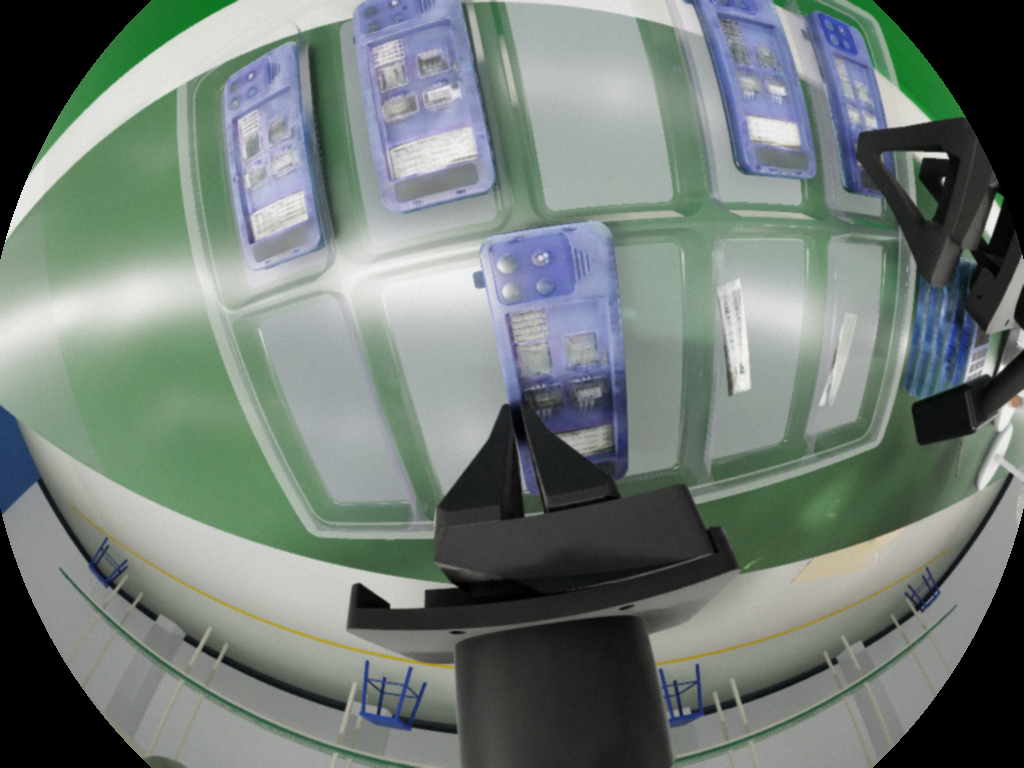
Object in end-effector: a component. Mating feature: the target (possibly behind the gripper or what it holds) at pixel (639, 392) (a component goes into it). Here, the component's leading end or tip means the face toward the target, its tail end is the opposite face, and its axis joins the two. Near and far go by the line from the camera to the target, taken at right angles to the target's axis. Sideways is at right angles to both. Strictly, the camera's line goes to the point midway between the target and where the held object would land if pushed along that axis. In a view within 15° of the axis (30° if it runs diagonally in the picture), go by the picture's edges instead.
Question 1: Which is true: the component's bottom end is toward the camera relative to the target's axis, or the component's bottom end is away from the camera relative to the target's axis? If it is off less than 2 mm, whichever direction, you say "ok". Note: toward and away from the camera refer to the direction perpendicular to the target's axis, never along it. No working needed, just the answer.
toward

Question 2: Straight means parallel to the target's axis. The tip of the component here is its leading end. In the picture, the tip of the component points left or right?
left

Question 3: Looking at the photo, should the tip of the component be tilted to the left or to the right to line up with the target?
To the right.

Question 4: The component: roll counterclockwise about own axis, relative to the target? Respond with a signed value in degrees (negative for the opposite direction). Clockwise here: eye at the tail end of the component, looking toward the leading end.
0.6

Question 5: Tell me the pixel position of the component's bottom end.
[556, 367]

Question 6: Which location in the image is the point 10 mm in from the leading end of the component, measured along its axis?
[560, 375]

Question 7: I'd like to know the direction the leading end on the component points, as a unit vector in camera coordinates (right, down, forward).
[-0.03, -0.40, 0.92]

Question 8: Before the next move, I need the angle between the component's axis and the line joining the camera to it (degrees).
22.7

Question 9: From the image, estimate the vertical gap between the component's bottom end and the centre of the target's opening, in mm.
2.1

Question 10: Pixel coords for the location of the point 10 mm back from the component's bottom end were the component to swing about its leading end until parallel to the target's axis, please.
[558, 375]

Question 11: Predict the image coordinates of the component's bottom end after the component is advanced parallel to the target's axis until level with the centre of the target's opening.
[556, 365]
